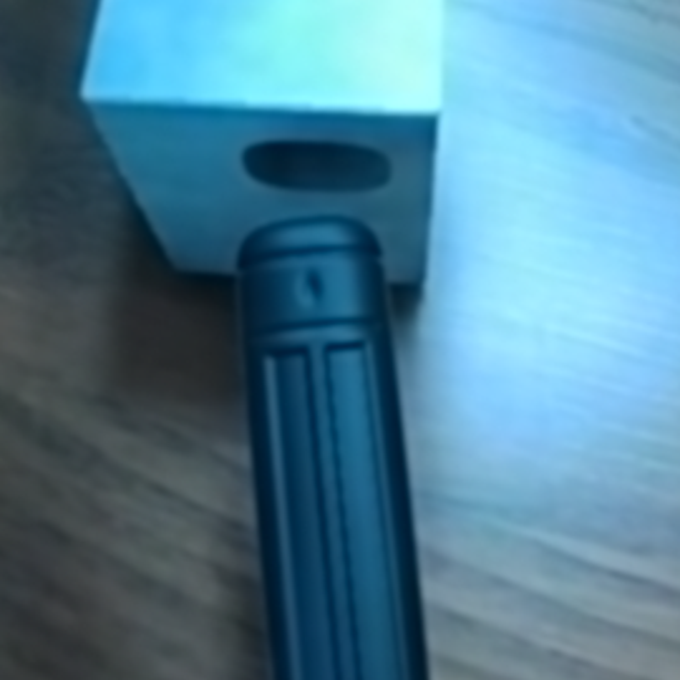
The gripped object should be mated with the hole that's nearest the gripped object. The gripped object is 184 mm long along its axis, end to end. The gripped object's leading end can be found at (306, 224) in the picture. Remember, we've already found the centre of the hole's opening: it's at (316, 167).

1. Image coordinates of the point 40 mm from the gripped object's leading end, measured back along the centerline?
(342, 593)
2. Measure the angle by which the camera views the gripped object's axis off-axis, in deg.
68 deg
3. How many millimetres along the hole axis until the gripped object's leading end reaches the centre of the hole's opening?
12.2 mm
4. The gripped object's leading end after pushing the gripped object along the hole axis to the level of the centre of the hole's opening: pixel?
(315, 126)
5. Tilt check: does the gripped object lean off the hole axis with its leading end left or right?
Left
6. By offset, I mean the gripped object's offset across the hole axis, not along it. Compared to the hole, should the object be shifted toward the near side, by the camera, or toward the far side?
Toward the far side, 11.3 mm.
